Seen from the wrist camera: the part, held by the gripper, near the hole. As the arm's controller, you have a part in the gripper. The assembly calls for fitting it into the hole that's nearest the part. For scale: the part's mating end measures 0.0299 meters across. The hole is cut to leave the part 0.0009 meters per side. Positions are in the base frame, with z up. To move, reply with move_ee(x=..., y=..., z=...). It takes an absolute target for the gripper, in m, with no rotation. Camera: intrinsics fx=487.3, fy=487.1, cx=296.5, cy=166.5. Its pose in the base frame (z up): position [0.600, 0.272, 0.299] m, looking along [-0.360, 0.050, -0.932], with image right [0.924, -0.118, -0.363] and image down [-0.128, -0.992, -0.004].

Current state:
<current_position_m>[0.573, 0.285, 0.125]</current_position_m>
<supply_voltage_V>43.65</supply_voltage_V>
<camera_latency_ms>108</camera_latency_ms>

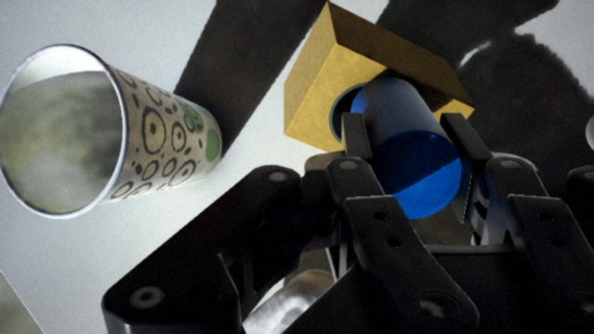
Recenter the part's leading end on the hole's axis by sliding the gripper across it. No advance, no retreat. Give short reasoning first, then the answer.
Now at [0.573, 0.285, 0.125]
Move by [-0.007, -0.003, -0.001]
x: 0.573 - 0.007 = 0.566
y: 0.285 - 0.003 = 0.282
z: 0.125 - 0.001 = 0.124
So: move_ee(x=0.566, y=0.282, z=0.124)

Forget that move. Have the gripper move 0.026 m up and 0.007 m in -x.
move_ee(x=0.566, y=0.285, z=0.151)
